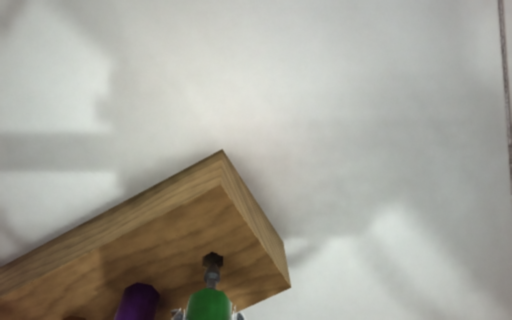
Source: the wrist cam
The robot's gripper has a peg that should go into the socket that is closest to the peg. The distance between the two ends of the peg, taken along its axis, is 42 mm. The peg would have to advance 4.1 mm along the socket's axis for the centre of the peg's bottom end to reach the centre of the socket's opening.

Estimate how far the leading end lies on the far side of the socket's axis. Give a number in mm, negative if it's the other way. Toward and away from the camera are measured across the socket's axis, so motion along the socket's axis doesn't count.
-2.3
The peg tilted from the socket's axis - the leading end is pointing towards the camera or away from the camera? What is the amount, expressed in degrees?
0°
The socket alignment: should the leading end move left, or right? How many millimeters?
left, 0.2 mm
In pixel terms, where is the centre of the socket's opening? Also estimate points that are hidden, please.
(212, 261)
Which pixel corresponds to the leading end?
(213, 264)
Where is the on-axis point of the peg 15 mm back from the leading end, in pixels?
(209, 301)
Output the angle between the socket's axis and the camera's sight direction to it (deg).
39°
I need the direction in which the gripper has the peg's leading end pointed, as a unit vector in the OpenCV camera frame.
[-0.03, -0.43, 0.90]
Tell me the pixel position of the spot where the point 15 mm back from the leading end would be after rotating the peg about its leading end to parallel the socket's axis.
(211, 302)
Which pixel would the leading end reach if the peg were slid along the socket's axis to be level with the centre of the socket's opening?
(213, 255)
